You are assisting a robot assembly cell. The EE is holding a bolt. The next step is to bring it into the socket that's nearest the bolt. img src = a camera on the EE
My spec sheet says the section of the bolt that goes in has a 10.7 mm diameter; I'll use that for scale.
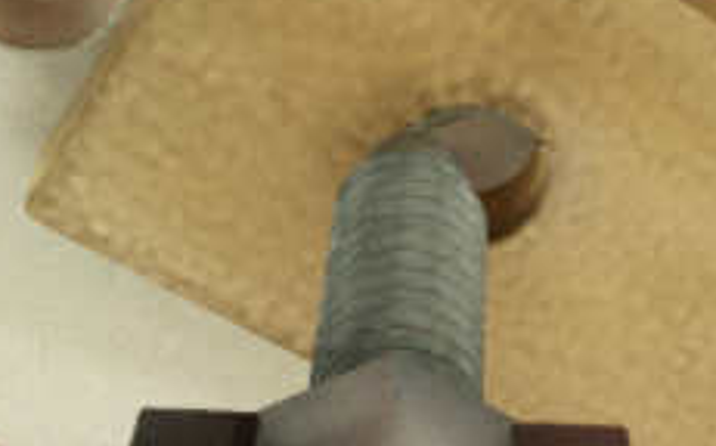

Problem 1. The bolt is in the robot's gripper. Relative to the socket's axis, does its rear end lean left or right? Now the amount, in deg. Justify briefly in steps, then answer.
Leading end at [414, 171]
30 mm back along its center line: [396, 390]
If it were straight, that would be at [423, 391]
The difference has a component of 26.9 px left
At about 15.99 px/mm, that's 26.9 / 15.99 = 1.7 mm
Its rear end leans asin(1.7 / 30) = 3° that way, so its leading end points right
Final answer: left, 3 deg
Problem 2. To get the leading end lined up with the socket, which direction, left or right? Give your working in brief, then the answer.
Leading end at [414, 171], socket at [468, 179]
Gap along the axis ≈ 2.6 mm
Pushed straight in, it lands at [413, 154]
Its miss has a component of 53.0 px left
Scale that way ≈ 13.2 px/mm
Offset = 53.0 / 13.2 = 4.0 mm
Final answer: right
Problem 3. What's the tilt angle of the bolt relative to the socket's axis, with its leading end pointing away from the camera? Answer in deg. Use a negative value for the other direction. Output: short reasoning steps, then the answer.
If it were straight, the bolt would be seen about 27° from end-on
It's seen about 27° from end-on
Its rear end leans 27 - 27 = 0°
Final answer: 0
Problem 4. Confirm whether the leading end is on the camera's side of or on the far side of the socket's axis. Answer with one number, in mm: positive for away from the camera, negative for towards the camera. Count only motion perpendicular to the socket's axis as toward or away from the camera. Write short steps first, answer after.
Leading end at [414, 171], socket at [468, 179]
Gap along the axis ≈ 2.6 mm
Pushed straight in, it lands at [413, 154]
Its miss has a component of 27.3 px towards the camera
Scale that way ≈ 11.75 px/mm
Offset = 27.3 / 11.75 = 2.3 mm
Final answer: -2.3
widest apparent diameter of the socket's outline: 160 px
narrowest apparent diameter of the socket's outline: 142 px
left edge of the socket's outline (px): [387, 183]
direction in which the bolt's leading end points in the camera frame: [-0.04, -0.54, 0.84]
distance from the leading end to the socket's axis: 4.6 mm
